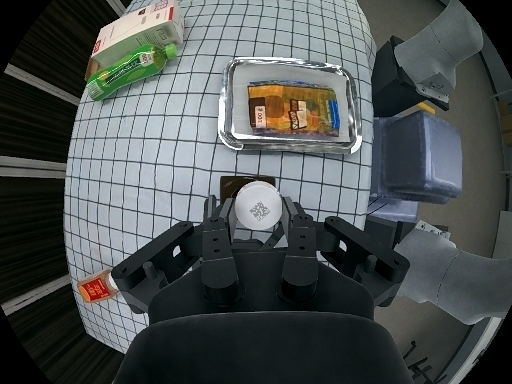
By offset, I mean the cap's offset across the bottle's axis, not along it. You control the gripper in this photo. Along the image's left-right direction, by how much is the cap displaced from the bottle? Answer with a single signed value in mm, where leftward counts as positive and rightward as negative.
-11 mm

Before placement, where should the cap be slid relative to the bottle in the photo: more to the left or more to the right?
It should be slid more to the left.

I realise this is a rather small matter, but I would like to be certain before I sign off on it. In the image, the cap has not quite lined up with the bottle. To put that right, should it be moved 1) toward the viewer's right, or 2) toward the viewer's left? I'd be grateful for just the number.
2

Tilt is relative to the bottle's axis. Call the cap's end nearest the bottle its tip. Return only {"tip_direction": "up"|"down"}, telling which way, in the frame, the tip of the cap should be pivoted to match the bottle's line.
{"tip_direction": "down"}

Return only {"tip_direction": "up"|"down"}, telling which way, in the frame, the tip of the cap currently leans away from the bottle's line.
{"tip_direction": "up"}

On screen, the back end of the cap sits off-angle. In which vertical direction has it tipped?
Down
